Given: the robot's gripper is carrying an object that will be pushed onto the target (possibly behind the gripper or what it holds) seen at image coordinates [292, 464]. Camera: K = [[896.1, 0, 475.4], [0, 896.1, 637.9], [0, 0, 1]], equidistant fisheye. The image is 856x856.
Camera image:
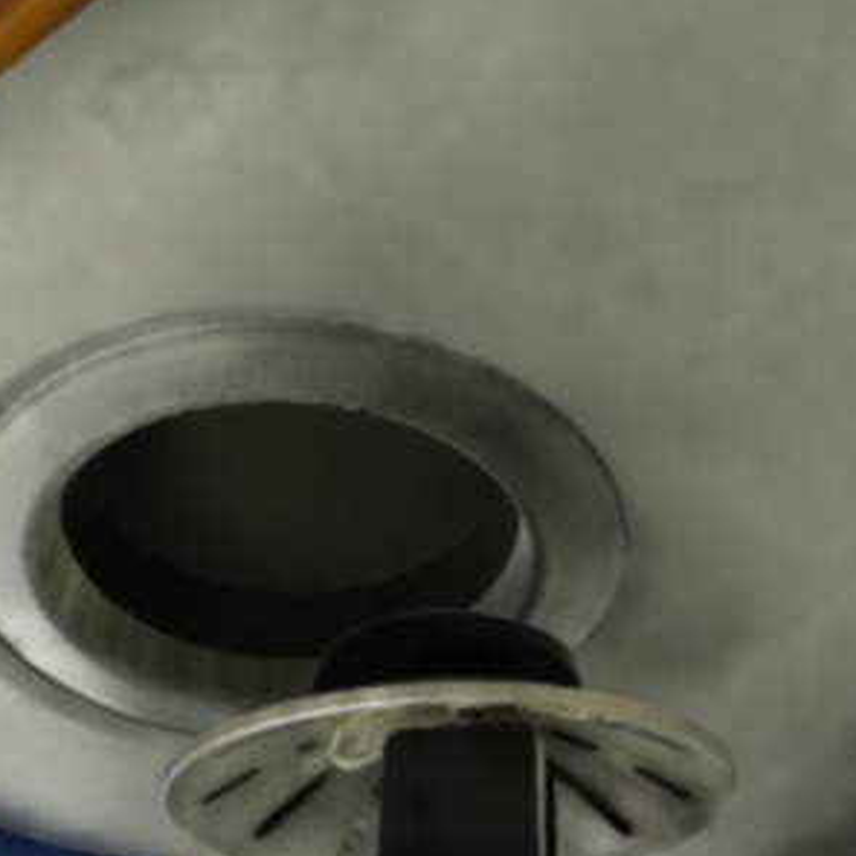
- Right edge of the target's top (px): (509, 463)
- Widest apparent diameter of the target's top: 431 px
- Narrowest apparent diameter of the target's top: 304 px
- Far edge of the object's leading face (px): (438, 715)
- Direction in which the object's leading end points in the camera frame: [-0.04, -0.87, 0.50]
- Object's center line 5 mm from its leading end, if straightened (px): (448, 692)
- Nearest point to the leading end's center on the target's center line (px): (282, 682)
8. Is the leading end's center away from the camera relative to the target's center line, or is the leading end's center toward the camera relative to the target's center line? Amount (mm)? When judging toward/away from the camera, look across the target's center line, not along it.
Toward, 4 mm
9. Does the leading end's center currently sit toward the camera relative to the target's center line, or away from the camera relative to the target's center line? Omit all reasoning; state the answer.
Toward
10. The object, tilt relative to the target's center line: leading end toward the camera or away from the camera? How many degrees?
Toward, 3°
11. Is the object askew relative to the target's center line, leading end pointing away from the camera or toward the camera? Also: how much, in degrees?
Toward, 3°
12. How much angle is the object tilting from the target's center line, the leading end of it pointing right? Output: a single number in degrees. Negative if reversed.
+2
